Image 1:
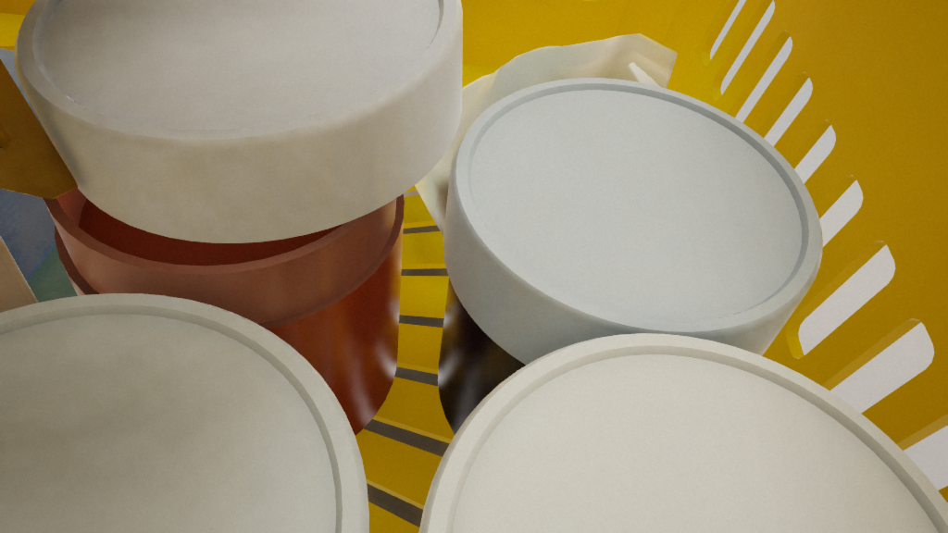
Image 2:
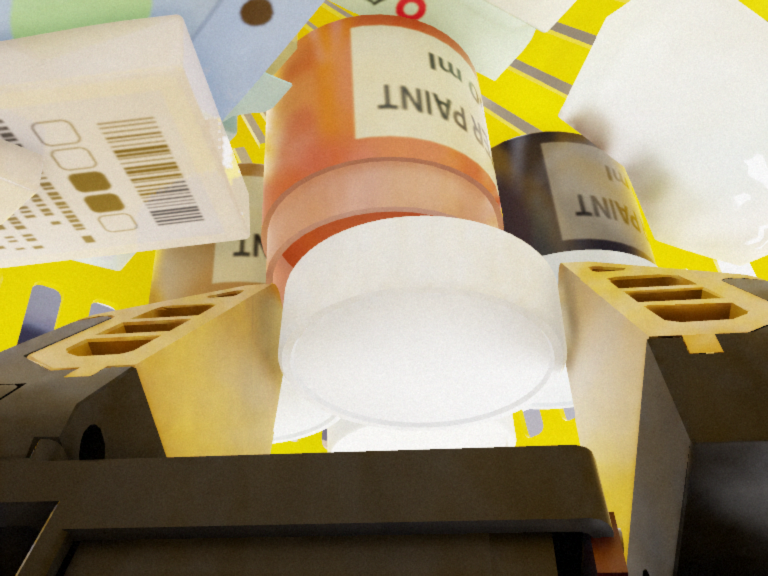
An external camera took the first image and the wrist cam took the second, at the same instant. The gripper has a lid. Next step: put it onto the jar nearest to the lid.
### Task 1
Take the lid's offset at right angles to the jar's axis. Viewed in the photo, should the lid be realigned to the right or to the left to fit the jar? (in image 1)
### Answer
Left
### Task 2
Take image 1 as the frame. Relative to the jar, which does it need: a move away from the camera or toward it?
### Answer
toward
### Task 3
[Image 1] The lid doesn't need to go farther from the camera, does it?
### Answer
No, it doesn't.
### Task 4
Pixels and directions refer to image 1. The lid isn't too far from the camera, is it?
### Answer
Yes, it is.
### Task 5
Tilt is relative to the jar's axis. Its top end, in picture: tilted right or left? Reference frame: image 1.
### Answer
left
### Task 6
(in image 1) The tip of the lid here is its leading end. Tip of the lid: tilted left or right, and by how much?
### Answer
Right by 5°
